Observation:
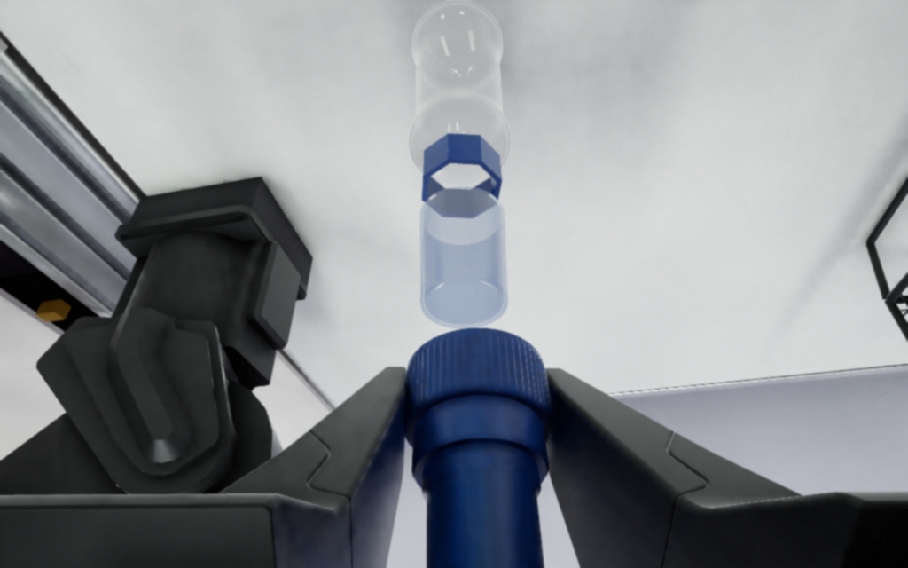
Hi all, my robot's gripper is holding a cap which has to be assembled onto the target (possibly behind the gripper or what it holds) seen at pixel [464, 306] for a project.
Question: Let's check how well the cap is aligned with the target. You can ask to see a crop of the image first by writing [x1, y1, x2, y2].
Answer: [240, 98, 710, 568]
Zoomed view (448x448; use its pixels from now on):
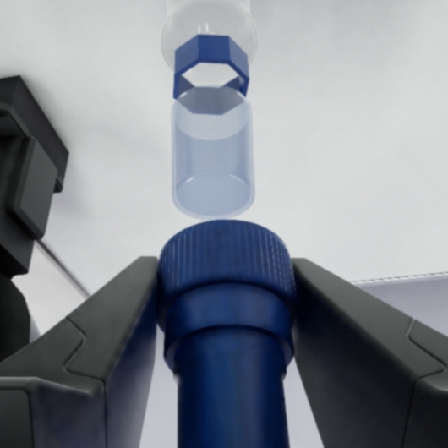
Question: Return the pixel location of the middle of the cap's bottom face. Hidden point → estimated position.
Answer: [224, 263]
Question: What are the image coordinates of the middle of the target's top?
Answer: [213, 199]
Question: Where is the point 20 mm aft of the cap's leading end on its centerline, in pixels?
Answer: [228, 349]
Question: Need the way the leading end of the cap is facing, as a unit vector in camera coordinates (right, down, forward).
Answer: [-0.01, -0.67, 0.74]
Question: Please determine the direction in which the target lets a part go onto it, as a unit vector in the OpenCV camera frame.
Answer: [-0.01, -0.79, 0.61]
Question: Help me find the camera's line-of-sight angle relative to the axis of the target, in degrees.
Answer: 55
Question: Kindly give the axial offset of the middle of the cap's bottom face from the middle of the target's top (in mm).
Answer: 20
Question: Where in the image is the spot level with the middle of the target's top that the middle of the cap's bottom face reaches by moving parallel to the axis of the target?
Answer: [221, 189]
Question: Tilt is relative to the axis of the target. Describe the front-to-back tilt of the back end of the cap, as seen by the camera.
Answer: Leaning toward the camera
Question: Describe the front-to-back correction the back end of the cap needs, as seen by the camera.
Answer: Leaning away from the camera
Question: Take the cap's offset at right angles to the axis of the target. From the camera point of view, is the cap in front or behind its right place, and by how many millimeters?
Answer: In front, 4 mm
